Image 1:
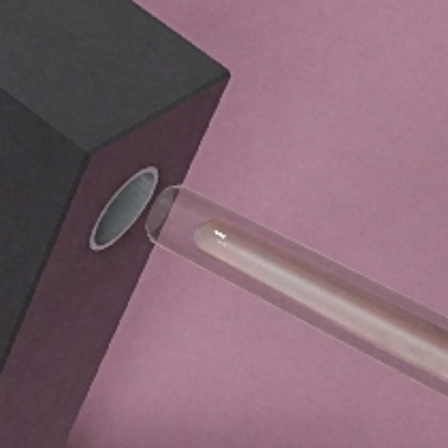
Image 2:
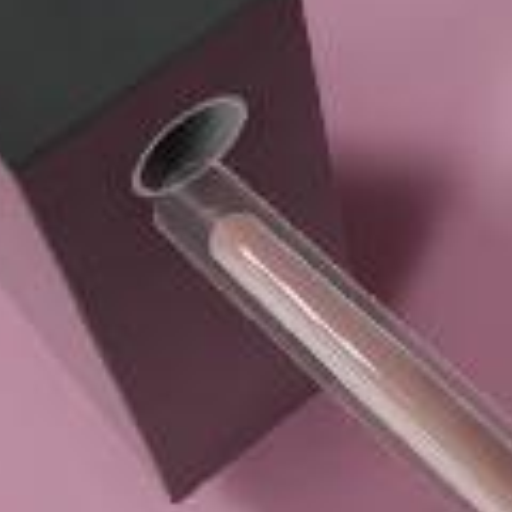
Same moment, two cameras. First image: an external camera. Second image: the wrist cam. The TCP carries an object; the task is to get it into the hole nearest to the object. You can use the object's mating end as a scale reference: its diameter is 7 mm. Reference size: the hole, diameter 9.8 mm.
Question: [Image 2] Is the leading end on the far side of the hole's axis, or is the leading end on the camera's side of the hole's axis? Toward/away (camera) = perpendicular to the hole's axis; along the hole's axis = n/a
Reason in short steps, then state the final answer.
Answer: Image 2: leading end at (182, 189), hole at (190, 146)
Image 1: leading end at (159, 209), hole at (124, 209)
Let g be the gap along the axis, d the offset away from image 2's camera, and s the offset to the right in image 2
s ≈ -2.6 mm
In image 2 it looks 2.2 mm out along the axis: 0.91 g + 0.42 d = 2.2
In image 1 it looks -2.2 mm across the axis (down is positive): 0.66 d - 0.75 s = -2.2
Solving: g = 5.3 mm, d = -6.3 mm
Answer: camera's side
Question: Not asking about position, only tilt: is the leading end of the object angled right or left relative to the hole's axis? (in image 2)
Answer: left
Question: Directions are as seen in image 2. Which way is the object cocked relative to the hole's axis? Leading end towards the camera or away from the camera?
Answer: away
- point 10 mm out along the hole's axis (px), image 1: (194, 262)
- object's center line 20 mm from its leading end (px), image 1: (324, 293)
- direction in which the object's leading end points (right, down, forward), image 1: [-0.79, -0.45, 0.42]
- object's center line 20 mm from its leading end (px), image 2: (354, 347)
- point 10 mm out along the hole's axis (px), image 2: (264, 233)
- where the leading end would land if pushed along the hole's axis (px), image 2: (142, 142)
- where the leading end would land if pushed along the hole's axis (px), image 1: (122, 181)
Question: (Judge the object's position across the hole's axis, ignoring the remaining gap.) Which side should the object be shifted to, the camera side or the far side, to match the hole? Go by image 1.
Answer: The far side, 6.4 mm.
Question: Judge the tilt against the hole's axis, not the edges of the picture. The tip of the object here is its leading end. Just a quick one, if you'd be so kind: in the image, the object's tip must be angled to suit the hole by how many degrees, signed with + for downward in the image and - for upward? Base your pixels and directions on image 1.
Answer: -9°
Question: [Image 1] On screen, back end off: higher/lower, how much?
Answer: Higher, 9°
